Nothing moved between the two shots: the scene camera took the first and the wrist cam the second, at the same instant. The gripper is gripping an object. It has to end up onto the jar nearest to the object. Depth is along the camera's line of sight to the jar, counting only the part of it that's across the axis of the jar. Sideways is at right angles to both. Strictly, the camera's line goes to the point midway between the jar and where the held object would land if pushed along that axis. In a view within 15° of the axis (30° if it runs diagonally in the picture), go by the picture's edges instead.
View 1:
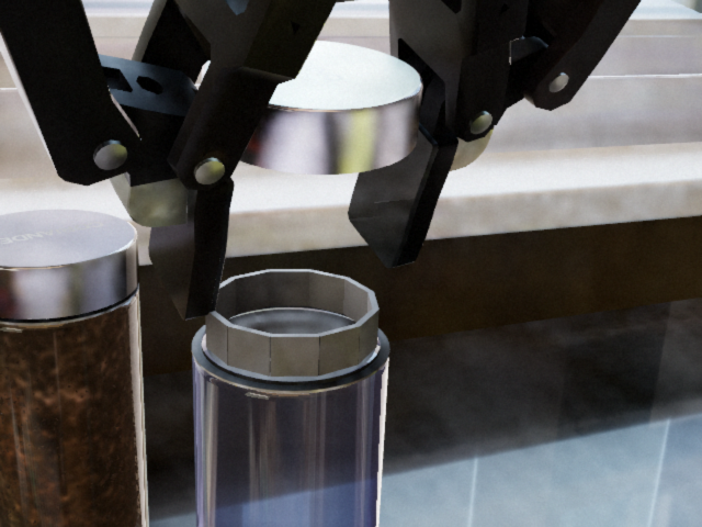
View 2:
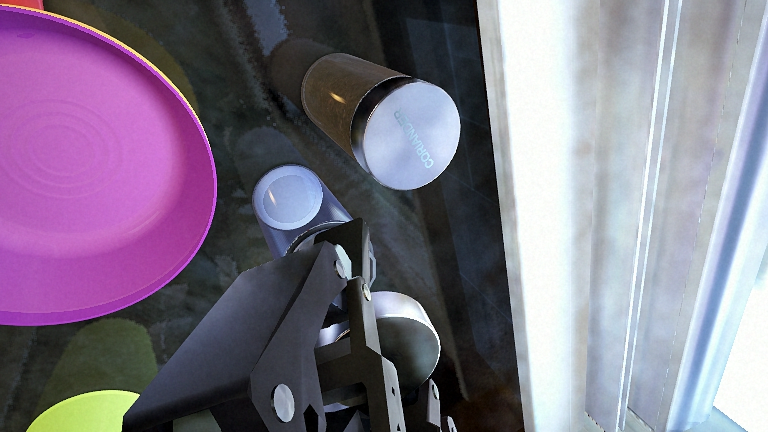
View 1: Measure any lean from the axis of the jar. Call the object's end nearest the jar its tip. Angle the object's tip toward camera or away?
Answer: toward

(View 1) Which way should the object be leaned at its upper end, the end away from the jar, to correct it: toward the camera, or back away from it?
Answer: Back away from it

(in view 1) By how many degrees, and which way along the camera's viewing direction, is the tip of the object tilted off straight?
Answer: 9° away from the camera

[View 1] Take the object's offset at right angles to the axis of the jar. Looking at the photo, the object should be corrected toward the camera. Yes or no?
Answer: Yes

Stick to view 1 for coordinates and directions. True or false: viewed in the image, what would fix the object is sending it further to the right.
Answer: False

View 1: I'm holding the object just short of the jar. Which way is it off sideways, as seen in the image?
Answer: Right.

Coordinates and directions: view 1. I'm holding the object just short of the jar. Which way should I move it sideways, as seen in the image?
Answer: Left.
